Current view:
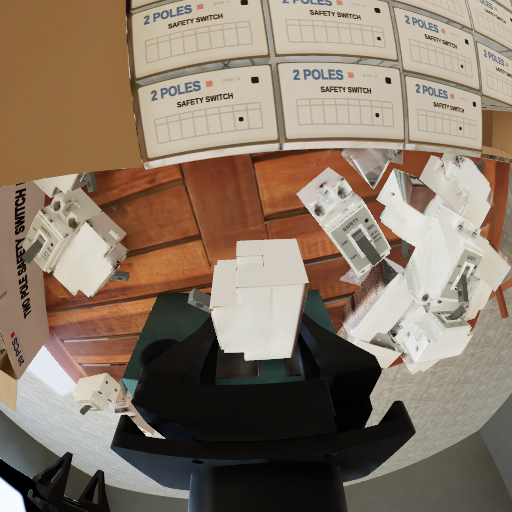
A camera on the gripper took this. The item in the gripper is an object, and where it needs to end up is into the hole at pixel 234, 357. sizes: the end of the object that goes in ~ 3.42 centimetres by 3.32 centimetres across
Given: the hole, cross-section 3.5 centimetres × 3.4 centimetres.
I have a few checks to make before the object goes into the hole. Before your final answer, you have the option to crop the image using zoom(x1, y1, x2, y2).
zoom(140, 160, 400, 420)
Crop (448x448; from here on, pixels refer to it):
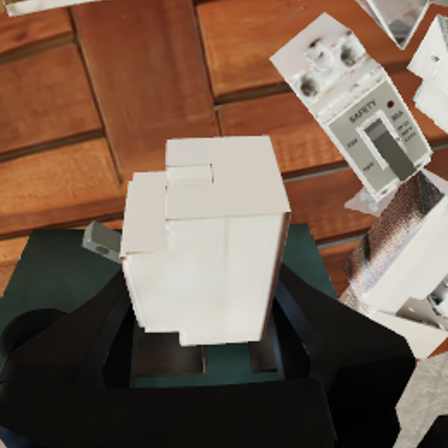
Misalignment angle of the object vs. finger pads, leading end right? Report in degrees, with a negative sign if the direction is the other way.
0
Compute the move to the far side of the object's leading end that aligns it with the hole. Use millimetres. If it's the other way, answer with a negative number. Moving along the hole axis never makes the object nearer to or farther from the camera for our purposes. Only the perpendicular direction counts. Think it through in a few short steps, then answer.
Leading end at (219, 308), hole at (162, 340)
Gap along the axis ≈ 8.9 mm
Pushed straight in, it lands at (219, 322)
Its miss has a component of 16.5 px to the far side
Scale that way ≈ 1.72 px/mm
Offset = 16.5 / 1.72 = 9.6 mm
=> -9.6
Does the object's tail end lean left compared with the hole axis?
yes
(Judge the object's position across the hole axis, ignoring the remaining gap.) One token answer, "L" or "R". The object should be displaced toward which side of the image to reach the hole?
L
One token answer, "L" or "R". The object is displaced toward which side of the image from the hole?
R
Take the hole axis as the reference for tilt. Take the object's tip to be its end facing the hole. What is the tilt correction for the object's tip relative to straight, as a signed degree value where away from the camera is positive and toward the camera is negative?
-16°
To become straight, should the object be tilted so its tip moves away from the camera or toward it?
It should be tilted so its tip moves toward the camera.
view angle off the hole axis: 41°
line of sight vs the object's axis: 29°
